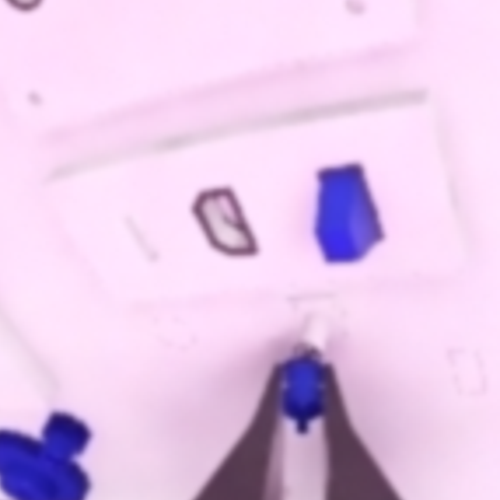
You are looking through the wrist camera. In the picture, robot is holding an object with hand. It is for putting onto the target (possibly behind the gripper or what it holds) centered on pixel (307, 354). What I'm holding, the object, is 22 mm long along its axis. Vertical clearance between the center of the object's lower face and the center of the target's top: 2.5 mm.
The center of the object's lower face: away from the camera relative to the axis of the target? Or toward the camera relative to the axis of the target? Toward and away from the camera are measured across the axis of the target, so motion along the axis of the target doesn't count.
Away
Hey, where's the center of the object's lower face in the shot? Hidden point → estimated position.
[303, 369]
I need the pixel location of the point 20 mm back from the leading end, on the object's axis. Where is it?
[302, 427]
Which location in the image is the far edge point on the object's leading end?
[299, 381]
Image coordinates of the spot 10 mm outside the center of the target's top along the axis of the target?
[299, 379]
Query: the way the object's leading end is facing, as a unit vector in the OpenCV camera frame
[-0.01, -0.84, 0.54]
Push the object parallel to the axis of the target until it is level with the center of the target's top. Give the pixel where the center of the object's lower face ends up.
[305, 363]
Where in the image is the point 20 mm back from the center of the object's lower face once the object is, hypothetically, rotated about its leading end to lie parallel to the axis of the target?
[286, 422]
